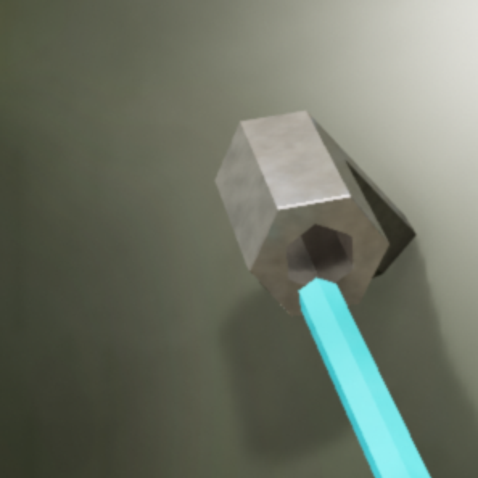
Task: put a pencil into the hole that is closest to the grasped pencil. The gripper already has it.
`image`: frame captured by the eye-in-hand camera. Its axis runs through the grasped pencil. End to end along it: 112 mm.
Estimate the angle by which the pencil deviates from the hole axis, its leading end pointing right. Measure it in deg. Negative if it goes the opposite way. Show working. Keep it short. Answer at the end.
Leading end at (318, 296)
30 mm back along its center line: (362, 399)
If it were straight, that would be at (363, 400)
The difference has a component of 0.9 px left
At about 6.72 px/mm, that's 0.9 / 6.72 = 0.1 mm
Its tail end leans asin(0.1 / 30) = 0° that way
Answer: 0
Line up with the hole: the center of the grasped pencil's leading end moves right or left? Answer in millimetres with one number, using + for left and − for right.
-2.9
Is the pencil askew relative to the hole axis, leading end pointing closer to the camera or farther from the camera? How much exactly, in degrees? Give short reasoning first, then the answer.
If it were straight, the pencil would be seen about 34° from end-on
It's seen about 33° from end-on
Its tail end leans 34 - 33 = 1° closer to the camera, so its leading end points farther from the camera
Answer: Farther, 1°
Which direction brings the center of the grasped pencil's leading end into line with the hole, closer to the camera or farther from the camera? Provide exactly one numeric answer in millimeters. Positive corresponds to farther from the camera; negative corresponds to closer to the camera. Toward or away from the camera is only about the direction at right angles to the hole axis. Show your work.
Leading end at (318, 296), hole at (320, 258)
Gap along the axis ≈ 17.8 mm
Pushed straight in, it lands at (295, 244)
Its miss has a component of 22.7 px closer to the camera
Scale that way ≈ 4.92 px/mm
Offset = 22.7 / 4.92 = 4.6 mm
Answer: +4.6
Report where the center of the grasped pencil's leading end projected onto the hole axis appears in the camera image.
(344, 310)
